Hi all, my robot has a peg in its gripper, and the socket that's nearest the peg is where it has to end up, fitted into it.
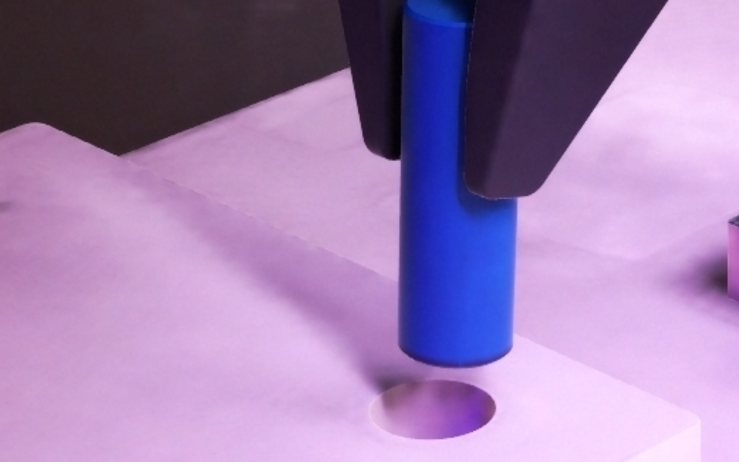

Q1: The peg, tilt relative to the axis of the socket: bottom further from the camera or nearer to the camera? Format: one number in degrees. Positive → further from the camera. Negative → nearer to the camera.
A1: -2
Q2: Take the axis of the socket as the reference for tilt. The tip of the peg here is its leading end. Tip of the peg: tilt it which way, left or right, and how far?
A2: 3° to the right
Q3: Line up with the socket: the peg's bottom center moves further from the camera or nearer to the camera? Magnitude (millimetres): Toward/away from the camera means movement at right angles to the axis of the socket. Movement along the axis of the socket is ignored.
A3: Nearer, 0.5 mm
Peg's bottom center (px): [455, 345]
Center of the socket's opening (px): [432, 408]
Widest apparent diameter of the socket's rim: 125 px
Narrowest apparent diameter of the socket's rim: 59 px
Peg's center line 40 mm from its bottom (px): [462, 71]
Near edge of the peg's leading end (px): [456, 370]
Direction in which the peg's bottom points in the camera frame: [-0.03, 0.91, 0.40]
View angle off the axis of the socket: 62°
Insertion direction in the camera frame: [0.02, 0.90, 0.44]
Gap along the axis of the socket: 9.4 mm
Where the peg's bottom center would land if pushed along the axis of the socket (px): [457, 406]
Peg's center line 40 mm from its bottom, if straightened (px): [446, 76]
